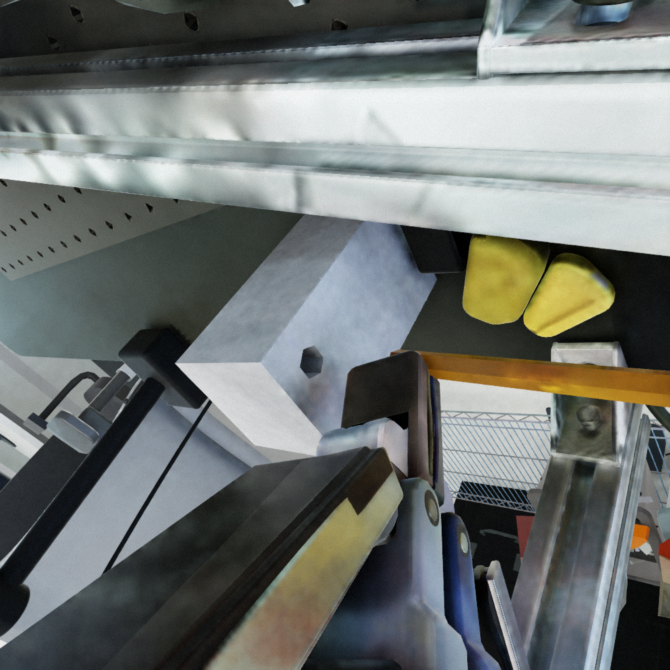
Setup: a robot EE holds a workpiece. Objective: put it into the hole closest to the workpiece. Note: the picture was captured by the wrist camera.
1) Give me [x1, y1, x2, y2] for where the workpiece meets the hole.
[280, 240, 520, 480]
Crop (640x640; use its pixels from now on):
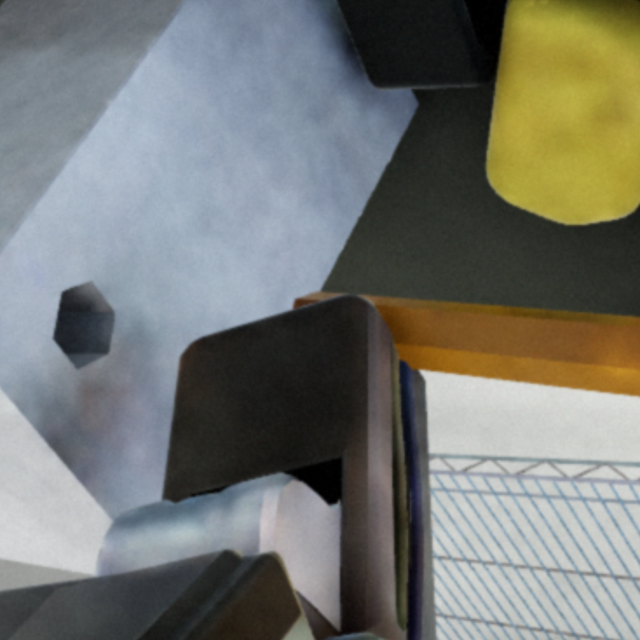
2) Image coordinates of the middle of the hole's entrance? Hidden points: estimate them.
(84, 324)
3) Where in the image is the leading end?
(304, 322)
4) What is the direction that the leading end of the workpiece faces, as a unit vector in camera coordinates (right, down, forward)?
[-0.70, -0.04, 0.71]
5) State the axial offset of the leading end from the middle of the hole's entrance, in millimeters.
29
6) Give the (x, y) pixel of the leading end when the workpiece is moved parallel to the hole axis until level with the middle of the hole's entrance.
(112, 325)
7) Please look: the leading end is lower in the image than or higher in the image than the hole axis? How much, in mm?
0 mm
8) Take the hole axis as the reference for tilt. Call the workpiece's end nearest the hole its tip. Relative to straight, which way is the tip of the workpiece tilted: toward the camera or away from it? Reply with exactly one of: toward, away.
away
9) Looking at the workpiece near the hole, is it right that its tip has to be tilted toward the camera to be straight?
Yes
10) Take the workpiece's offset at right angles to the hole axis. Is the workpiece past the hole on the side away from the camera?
Yes
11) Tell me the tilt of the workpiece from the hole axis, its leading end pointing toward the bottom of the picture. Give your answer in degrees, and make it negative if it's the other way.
-5
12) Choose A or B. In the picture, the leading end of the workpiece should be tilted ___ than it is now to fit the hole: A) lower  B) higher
A
